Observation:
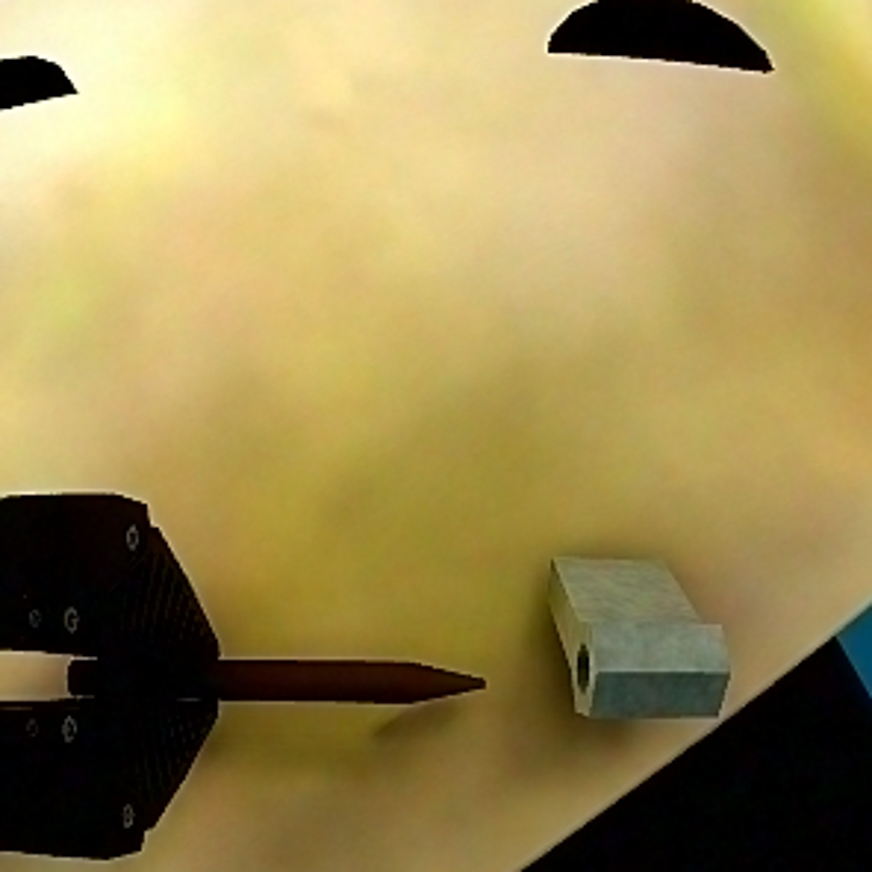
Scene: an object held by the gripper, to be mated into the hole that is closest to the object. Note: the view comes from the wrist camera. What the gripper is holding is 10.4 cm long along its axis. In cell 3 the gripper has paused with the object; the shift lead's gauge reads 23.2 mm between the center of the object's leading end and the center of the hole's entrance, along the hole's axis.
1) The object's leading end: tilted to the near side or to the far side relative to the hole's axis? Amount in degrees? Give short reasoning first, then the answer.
If it were straight, the object would be seen about 82° from end-on
It's seen about 92° from end-on
Its rear end leans 92 - 82 = 10° to the far side, so its leading end points to the near side
=> near side, 10°
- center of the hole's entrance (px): (583, 668)
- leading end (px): (485, 683)
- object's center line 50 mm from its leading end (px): (271, 680)
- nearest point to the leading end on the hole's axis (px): (484, 668)
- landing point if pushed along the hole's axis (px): (584, 684)
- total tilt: 10°
